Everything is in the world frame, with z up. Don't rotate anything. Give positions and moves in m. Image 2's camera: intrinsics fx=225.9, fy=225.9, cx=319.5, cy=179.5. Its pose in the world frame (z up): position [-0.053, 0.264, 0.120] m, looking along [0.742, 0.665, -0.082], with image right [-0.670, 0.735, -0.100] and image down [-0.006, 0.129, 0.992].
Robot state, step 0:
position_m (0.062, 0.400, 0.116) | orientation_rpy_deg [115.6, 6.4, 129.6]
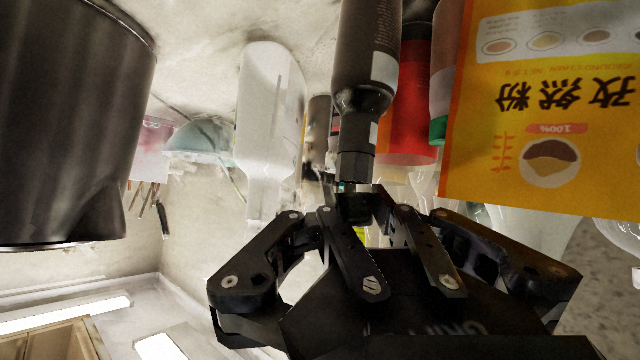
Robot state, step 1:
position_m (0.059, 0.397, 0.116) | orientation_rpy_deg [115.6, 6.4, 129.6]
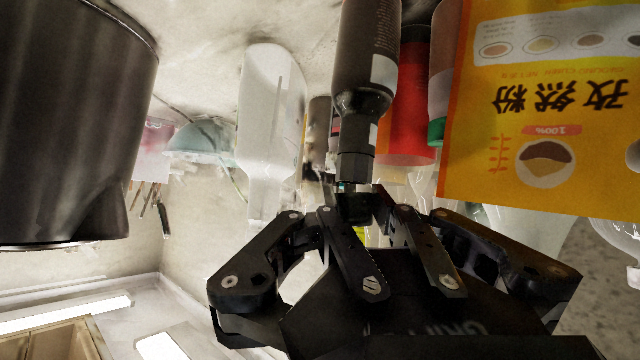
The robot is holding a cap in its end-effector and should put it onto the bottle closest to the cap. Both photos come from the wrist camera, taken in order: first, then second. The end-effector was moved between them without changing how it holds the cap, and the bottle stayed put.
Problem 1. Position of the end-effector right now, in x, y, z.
(0.059, 0.397, 0.116)
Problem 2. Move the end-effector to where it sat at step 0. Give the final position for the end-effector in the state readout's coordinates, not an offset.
(0.062, 0.400, 0.116)
